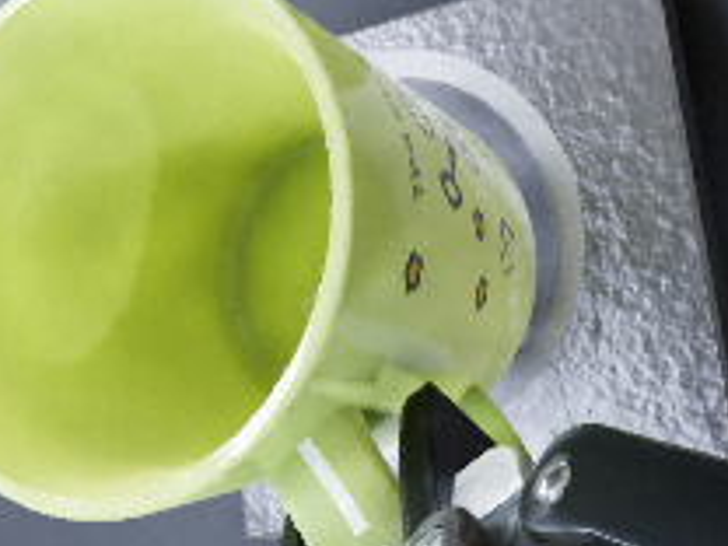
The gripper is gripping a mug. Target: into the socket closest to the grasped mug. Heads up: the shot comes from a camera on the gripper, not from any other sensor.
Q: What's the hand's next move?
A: Swing the mug's rear end 6 degrees toward the bottom of the picture and 3 degrees further from the camera, pivoting on its leading end. Move the mug 7.2 mm toward the top of the picture and 2.1 mm nearer to the camera. Then slide it straight in.
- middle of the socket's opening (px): (396, 242)
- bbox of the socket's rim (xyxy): [259, 77, 555, 408]
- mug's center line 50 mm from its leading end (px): (263, 251)
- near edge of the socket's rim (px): (556, 237)
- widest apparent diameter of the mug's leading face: 338 px
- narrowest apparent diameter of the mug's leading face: 301 px
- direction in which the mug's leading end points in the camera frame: [0.35, 0.14, 0.93]
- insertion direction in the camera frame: [0.39, 0.03, 0.92]
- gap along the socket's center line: 7.6 mm
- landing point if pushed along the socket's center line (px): (390, 271)
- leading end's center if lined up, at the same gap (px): (382, 242)
